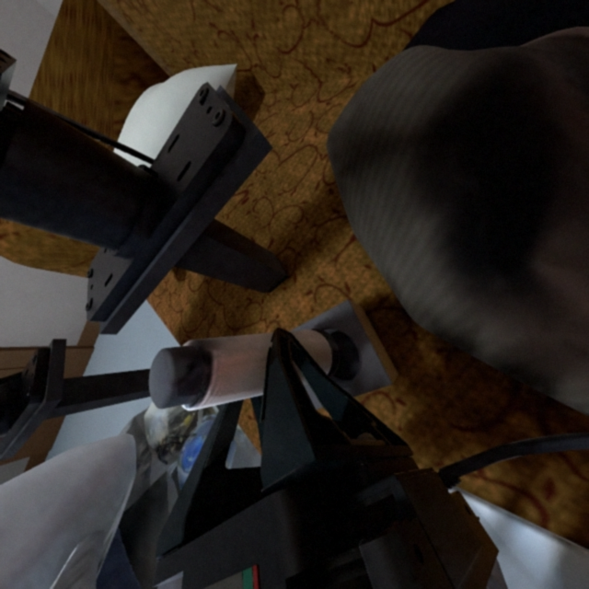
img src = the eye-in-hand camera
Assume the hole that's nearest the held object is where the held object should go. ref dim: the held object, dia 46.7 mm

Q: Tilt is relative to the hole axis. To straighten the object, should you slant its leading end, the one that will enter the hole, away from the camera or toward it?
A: away
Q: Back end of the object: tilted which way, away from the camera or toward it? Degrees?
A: Away from the camera, 4°
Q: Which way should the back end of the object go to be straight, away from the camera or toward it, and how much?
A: Toward the camera, 4 degrees.
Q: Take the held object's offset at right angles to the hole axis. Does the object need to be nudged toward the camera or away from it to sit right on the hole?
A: Toward it
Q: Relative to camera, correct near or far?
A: Near
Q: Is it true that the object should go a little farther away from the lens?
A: No
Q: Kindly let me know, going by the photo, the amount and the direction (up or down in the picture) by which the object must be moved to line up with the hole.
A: Down, 4.6 mm
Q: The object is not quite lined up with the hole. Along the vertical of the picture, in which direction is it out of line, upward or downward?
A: Upward
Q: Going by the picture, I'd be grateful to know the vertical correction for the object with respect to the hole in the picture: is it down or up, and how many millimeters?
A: Down, 4.6 mm
